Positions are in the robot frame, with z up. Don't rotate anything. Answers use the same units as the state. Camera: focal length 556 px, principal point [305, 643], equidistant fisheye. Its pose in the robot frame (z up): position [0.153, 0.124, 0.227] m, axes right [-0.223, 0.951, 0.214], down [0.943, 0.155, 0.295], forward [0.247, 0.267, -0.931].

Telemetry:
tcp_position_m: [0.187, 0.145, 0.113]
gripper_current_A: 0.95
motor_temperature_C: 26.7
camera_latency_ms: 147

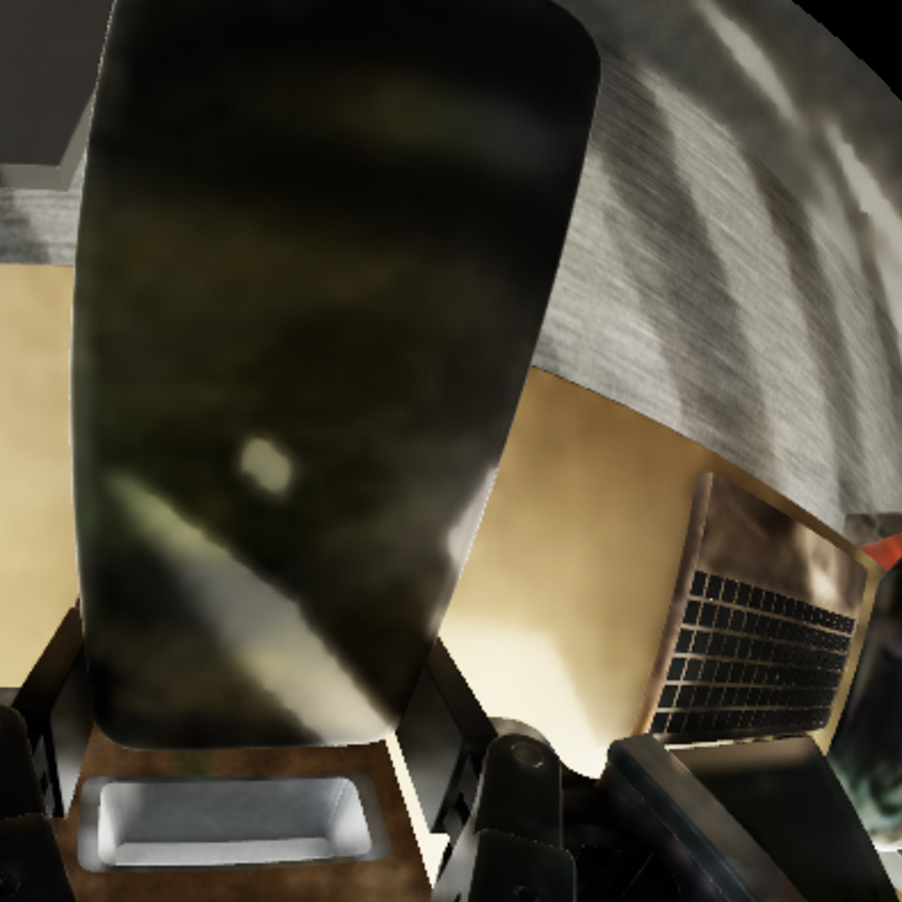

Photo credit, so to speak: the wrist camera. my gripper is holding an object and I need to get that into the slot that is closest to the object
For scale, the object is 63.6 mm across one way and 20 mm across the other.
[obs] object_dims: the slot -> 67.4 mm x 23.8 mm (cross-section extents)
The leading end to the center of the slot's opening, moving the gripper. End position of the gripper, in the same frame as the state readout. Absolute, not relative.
[0.217, 0.148, 0.108]

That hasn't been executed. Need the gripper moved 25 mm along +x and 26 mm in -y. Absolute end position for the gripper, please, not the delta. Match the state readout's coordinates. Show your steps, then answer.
Now at [0.187, 0.145, 0.113]
Move by [0.025, -0.026, 0.000]
x: 0.187 + 0.025 = 0.212
y: 0.145 - 0.026 = 0.119
z: 0.113 + 0.000 = 0.113
So: [0.212, 0.119, 0.113]

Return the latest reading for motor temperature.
26.7 C
